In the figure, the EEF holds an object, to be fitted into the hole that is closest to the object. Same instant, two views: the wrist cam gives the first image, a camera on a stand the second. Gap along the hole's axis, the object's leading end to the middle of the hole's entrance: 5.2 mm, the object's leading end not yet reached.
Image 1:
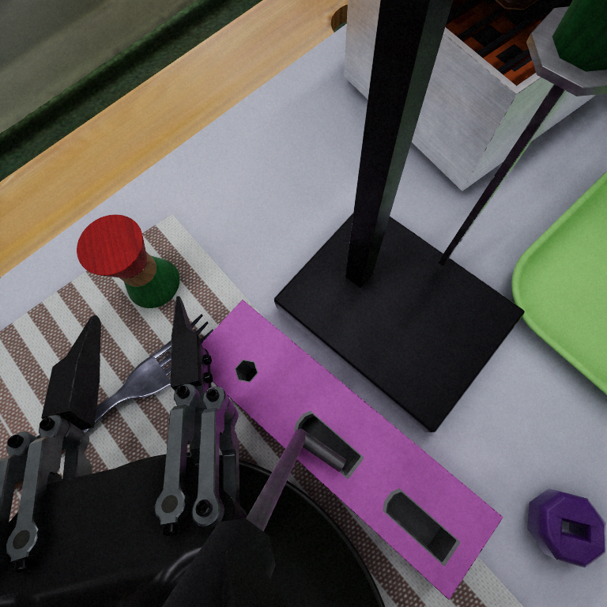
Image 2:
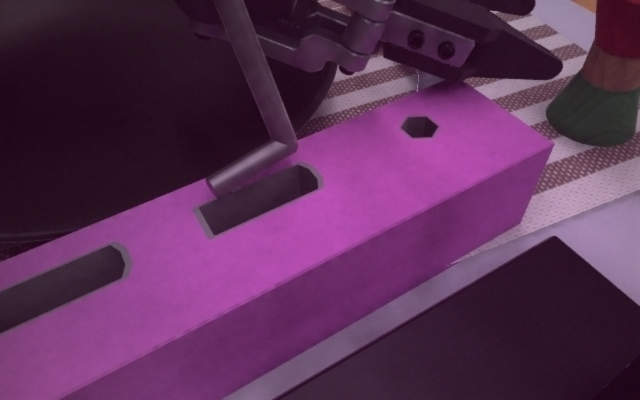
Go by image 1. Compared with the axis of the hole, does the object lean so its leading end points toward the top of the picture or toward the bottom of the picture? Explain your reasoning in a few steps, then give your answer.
Leading end at x=319, y=446
50 mm back along its center line: x=300, y=499
If it were straight, that would be at x=317, y=450
The difference has a component of 49.5 px toward the bottom of the picture
At about 3.02 px/mm, that's 49.5 / 3.02 = 16.4 mm
Its tail end leans asin(16.4 / 50) = 19° that way, so its leading end points toward the top of the picture
So: Up
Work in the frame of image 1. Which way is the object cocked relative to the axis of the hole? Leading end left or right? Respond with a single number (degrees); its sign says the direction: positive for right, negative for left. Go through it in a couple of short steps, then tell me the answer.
Leading end at x=319, y=446
50 mm back along its center line: x=300, y=499
If it were straight, that would be at x=317, y=450
The difference has a component of 17.0 px left
At about 2.79 px/mm, that's 17.0 / 2.79 = 6.1 mm
Its tail end leans asin(6.1 / 50) = 7° that way, so its leading end points right
So: 7
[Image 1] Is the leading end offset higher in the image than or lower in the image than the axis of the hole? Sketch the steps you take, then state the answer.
Leading end at x=319, y=446, hole at x=327, y=442
Gap along the axis ≈ 5.2 mm
Pushed straight in, it lands at x=319, y=446
Its miss has a component of 3.8 px toward the bottom of the picture
Scale that way ≈ 2.16 px/mm
Offset = 3.8 / 2.16 = 1.8 mm
So: Lower
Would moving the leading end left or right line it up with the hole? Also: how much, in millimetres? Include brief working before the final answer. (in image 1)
Leading end at x=319, y=446, hole at x=327, y=442
Gap along the axis ≈ 5.2 mm
Pushed straight in, it lands at x=319, y=446
Its miss has a component of 7.8 px left
Scale that way ≈ 2.04 px/mm
Offset = 7.8 / 2.04 = 3.8 mm
So: Right, 3.8 mm
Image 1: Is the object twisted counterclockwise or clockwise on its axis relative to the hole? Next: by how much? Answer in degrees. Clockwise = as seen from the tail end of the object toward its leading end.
Counterclockwise, 6°
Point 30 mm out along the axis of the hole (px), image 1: x=327, y=444
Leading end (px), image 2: x=259, y=172
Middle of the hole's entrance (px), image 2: x=261, y=196
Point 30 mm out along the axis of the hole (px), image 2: x=244, y=106
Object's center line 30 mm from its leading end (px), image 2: x=211, y=69
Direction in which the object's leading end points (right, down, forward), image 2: [0.31, 0.79, 0.54]
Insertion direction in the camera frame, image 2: [0.04, 0.67, 0.74]
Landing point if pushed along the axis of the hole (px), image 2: x=261, y=185
